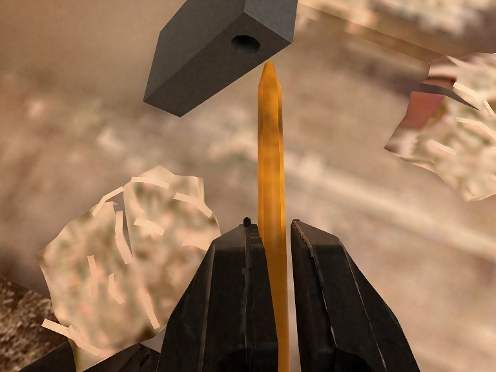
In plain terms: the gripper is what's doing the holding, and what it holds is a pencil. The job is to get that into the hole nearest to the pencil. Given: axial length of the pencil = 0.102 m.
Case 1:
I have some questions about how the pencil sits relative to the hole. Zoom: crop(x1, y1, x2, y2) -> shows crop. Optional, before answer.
crop(200, 10, 340, 150)
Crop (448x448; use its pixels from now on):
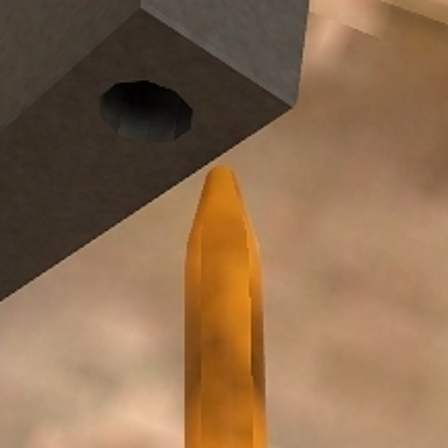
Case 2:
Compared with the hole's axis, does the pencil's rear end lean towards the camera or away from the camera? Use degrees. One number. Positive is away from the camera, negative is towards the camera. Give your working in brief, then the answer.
If it were straight, the pencil would be seen about 55° from end-on
It's seen about 52° from end-on
Its rear end leans 55 - 52 = 3° towards the camera, so its leading end points away from the camera
=> -3
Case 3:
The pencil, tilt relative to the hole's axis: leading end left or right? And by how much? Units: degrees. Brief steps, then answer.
Leading end at (220, 169)
20 mm back along its center line: (223, 339)
If it were straight, that would be at (196, 342)
The difference has a component of 26.1 px right
At about 10.18 px/mm, that's 26.1 / 10.18 = 2.6 mm
Its rear end leans asin(2.6 / 20) = 7° that way, so its leading end points left
=> left, 7°
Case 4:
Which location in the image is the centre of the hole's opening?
(145, 113)
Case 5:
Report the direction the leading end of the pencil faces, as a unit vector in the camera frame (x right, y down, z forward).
[0.01, -0.94, 0.34]
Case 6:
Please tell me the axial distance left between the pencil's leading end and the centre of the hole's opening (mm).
5.1 mm
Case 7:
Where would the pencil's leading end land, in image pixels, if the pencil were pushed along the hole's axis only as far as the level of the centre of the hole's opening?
(226, 128)
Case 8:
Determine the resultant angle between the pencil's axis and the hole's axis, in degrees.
8°
